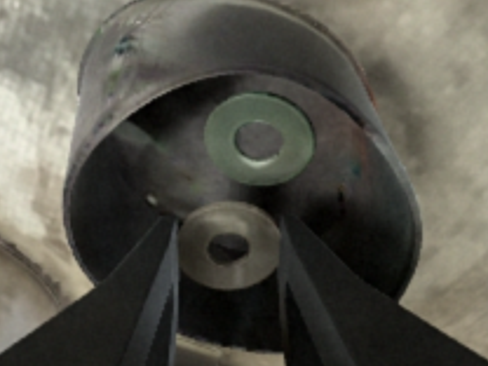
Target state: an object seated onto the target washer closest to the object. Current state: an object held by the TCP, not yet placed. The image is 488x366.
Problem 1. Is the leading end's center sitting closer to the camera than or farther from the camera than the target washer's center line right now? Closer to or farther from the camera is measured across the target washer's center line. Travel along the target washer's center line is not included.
Farther

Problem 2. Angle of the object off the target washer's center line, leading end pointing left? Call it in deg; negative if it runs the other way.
8

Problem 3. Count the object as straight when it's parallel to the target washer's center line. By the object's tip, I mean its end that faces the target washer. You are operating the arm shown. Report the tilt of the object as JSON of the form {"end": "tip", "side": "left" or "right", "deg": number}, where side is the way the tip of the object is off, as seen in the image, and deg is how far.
{"end": "tip", "side": "left", "deg": 8}

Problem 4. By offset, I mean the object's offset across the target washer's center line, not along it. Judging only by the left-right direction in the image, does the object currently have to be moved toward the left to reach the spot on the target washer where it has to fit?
No

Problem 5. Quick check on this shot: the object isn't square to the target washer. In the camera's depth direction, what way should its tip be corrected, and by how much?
Toward the camera, 9°
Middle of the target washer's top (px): [259, 142]
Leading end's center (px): [228, 244]
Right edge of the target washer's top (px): [314, 153]
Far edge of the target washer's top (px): [250, 185]
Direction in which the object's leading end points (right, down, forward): [-0.02, -0.37, 0.93]
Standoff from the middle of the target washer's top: 21 mm
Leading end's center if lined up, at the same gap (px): [248, 202]
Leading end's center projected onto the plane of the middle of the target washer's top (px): [241, 183]
